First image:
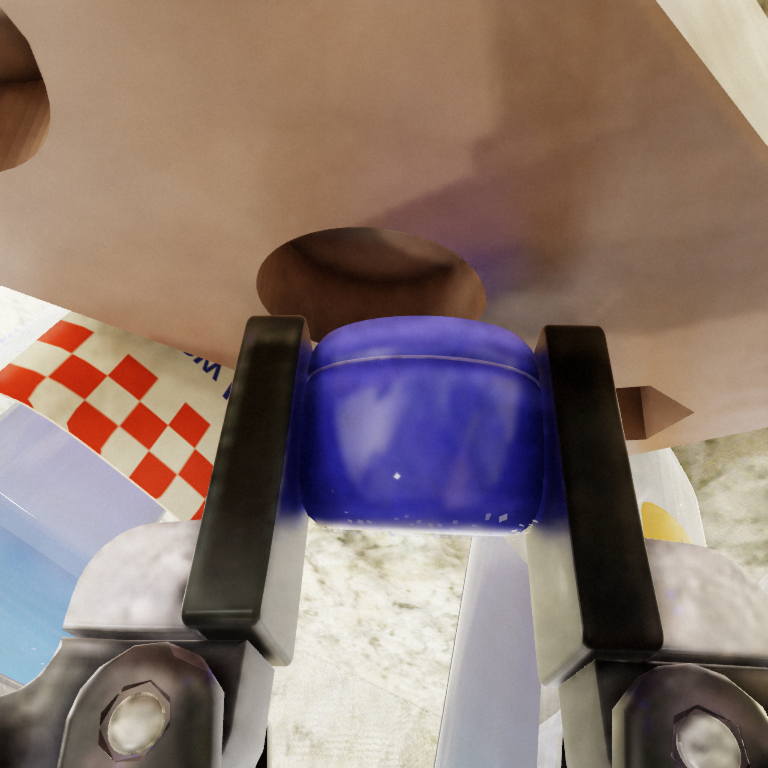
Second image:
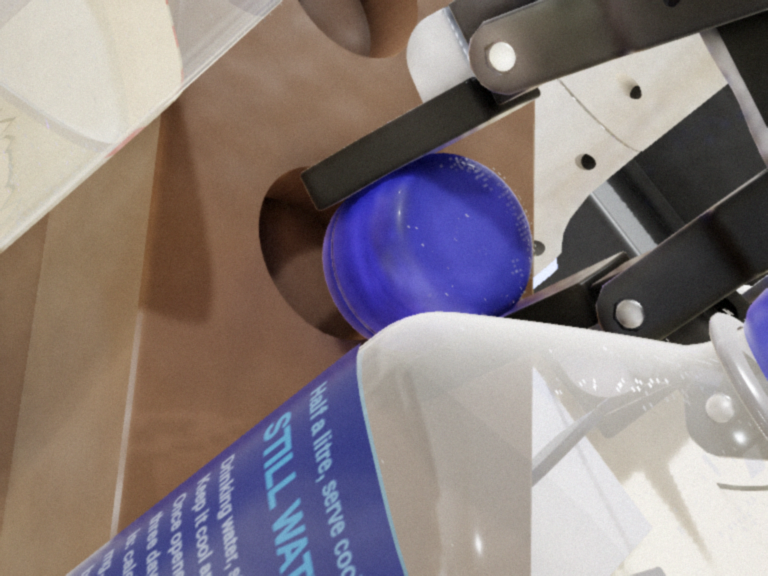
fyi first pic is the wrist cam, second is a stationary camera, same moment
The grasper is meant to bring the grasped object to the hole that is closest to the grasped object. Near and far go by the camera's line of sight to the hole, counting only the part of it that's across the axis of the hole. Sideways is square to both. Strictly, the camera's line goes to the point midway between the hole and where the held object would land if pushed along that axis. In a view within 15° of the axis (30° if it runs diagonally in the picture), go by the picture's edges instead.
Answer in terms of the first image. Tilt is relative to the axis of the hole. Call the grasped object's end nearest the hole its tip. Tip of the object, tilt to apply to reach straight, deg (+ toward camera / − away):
-10°

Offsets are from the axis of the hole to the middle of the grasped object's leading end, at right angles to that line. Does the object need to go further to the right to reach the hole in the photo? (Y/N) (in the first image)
N

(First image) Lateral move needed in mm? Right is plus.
-7.4 mm

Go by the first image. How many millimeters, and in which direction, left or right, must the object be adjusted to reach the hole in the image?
7.4 mm, left

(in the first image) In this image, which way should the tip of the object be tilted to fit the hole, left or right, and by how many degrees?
Right, 2 degrees

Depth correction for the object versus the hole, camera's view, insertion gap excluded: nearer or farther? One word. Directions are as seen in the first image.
farther
